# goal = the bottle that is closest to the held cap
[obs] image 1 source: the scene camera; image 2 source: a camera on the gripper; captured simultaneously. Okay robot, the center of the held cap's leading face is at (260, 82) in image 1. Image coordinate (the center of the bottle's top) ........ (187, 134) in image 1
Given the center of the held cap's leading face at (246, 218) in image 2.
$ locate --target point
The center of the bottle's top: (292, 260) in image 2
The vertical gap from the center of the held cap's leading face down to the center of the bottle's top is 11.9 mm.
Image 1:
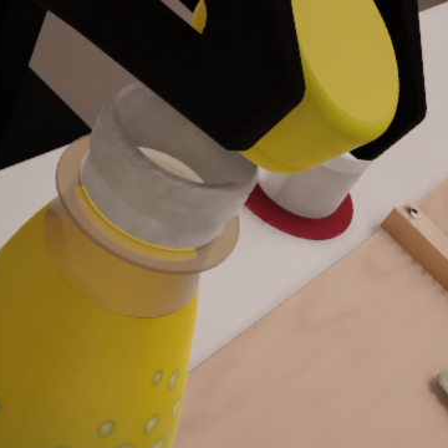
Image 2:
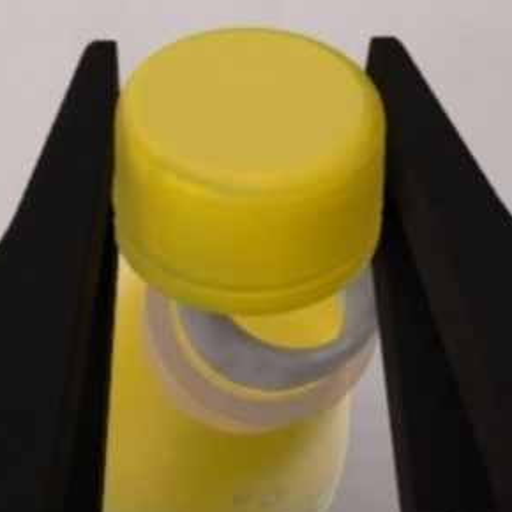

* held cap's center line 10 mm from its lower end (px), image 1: (307, 60)
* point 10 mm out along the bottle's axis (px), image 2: (312, 233)
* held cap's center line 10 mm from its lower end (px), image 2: (249, 152)
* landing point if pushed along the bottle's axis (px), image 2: (226, 252)
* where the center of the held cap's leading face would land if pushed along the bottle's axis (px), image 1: (230, 135)
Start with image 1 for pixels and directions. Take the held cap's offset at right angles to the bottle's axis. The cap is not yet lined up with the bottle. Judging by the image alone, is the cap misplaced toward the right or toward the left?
Toward the right
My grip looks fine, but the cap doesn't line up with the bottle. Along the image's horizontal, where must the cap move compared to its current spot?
To the left of it.
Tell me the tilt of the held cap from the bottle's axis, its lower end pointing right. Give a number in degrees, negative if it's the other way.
-25.9
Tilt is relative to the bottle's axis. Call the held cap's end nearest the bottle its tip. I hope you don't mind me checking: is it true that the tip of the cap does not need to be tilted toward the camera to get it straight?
No
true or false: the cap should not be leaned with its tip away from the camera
true
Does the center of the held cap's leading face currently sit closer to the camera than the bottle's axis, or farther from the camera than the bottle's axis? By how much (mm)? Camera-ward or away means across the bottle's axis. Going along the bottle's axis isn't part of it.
5.9 mm farther
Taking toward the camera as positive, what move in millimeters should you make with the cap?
5.9 mm
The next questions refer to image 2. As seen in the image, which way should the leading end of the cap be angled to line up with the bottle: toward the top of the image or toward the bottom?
top
